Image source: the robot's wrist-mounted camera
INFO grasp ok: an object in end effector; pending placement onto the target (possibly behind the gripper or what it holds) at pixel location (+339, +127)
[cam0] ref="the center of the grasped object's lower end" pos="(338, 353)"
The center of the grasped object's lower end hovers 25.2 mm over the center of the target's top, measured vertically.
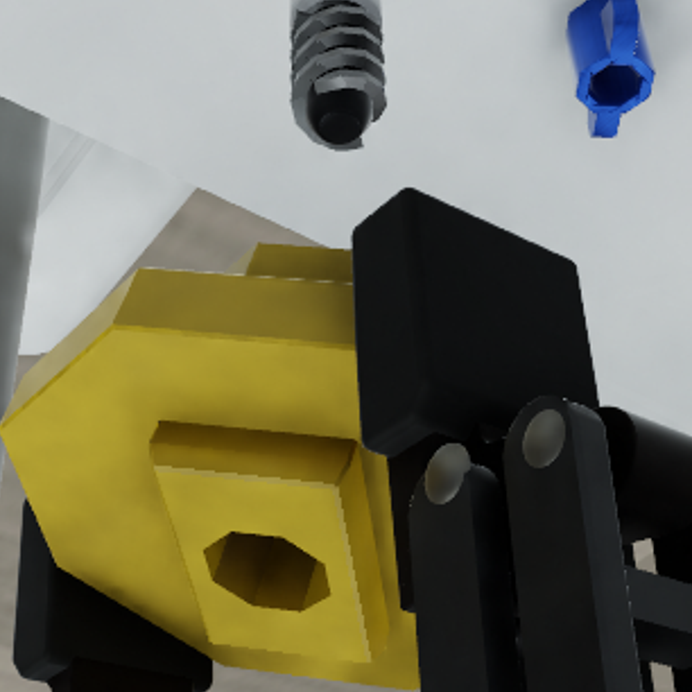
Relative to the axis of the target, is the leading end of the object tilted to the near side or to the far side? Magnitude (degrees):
far side, 3.8 degrees
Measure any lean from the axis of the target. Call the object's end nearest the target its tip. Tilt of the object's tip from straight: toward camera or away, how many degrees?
Away, 3.8°
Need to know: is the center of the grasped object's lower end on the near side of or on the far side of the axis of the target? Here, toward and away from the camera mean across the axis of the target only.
far side
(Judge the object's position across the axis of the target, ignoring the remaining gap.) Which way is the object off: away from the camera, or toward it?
away
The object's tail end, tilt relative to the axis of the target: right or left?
left
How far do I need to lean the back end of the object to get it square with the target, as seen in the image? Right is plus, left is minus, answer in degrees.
14.6°
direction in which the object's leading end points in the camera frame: [0.20, -0.74, 0.64]
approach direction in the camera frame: [-0.05, -0.80, 0.60]
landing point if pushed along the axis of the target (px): (333, 172)
